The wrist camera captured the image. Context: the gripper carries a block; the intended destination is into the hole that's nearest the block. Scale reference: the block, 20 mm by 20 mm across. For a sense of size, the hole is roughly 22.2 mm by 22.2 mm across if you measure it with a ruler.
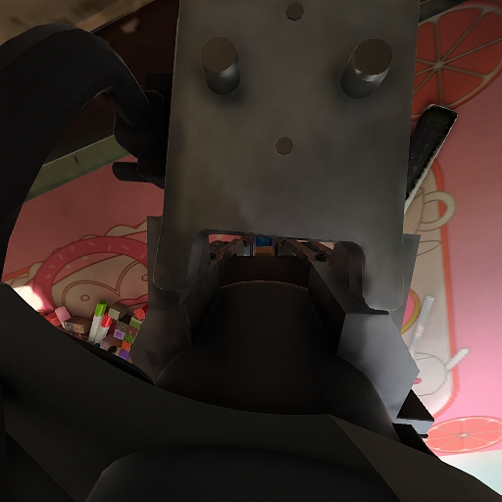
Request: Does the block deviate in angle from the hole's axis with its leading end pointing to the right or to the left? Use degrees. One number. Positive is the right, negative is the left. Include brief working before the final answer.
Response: Leading end at [262, 244]
10 mm back along its center line: [262, 236]
If it were straight, that would be at [262, 236]
The difference has a component of 0.1 px to the right
At about 0.86 px/mm, that's 0.1 / 0.86 = 0.1 mm
Its rear end leans asin(0.1 / 10) = 1° that way, so its leading end points to the left
Final answer: -1

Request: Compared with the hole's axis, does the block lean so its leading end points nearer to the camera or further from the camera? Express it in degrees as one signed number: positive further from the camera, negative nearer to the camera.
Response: 1
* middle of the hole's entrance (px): [262, 255]
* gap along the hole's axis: 13.6 mm
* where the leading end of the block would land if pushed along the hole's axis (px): [262, 256]
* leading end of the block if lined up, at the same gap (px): [262, 244]
